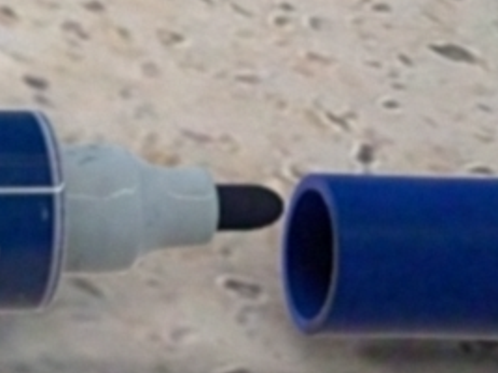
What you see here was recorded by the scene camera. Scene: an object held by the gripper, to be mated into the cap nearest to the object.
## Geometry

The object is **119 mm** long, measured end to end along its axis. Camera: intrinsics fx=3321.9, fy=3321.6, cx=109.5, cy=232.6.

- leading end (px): (284, 206)
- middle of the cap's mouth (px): (309, 254)
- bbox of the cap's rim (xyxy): [285, 188, 333, 320]
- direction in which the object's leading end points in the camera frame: [0.96, -0.02, 0.29]
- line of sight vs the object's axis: 70°
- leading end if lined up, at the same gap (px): (273, 253)
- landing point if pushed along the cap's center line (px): (319, 207)

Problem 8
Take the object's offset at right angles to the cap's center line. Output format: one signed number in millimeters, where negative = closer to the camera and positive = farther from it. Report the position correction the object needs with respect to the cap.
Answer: 2.5

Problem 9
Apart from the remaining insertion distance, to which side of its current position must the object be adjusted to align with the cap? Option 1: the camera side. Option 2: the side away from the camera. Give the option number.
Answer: 2

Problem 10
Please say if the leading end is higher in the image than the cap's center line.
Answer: yes

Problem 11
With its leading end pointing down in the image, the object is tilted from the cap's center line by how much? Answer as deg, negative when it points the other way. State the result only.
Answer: -2

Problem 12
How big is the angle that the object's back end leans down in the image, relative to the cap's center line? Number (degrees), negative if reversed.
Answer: 2

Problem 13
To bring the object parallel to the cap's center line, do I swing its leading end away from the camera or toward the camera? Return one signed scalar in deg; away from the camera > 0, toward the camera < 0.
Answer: 1
